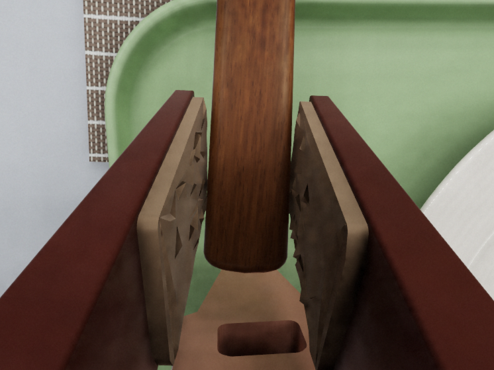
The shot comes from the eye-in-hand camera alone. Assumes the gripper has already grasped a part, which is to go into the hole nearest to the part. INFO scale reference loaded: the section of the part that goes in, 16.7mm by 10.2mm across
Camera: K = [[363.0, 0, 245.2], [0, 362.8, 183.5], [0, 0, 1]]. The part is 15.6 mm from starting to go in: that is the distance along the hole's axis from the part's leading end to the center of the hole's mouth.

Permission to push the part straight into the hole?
No. Tilt the part's back end 3° left and 5° towards the camera, pivoting on its leading end. Roll it 4° counterclockwise, as seen from its back end. Move the part 2.9 mm right. Then guide it straight in.
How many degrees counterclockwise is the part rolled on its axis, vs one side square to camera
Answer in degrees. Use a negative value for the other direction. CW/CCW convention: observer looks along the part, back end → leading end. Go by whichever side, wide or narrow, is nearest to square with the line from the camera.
+1
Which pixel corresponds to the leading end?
[245, 268]
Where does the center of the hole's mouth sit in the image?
[260, 337]
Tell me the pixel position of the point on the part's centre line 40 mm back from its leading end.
[252, 70]
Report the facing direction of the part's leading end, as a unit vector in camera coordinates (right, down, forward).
[-0.04, 1.00, 0.08]
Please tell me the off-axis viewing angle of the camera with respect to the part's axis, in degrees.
72°
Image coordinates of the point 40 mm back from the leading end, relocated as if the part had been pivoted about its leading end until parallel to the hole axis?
[240, 67]
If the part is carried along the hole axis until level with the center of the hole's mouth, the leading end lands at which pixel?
[247, 337]
